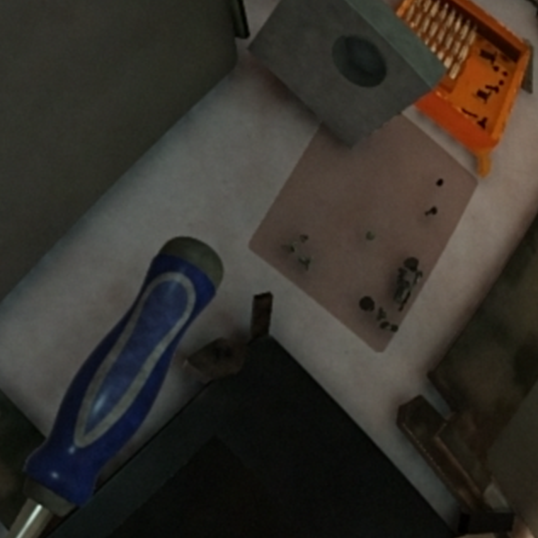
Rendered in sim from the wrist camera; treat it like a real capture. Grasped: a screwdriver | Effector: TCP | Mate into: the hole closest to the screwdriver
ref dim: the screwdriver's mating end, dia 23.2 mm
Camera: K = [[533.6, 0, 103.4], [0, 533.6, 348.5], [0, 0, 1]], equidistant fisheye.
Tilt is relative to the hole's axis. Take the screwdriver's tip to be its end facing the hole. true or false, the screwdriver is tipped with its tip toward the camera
false
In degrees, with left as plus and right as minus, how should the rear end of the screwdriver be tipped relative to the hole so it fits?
+10°
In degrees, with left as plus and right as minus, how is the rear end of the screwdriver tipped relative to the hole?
-10°
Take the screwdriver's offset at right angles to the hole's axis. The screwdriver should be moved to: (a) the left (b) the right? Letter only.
a
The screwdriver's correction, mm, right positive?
-5.6 mm
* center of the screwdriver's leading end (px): [200, 250]
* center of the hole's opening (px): [358, 61]
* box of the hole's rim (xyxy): [331, 34, 386, 87]
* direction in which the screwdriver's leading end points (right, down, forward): [0.52, -0.81, 0.26]
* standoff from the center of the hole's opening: 122.9 mm
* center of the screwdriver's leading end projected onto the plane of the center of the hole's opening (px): [368, 69]
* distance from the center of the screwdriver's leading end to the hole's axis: 5.6 mm
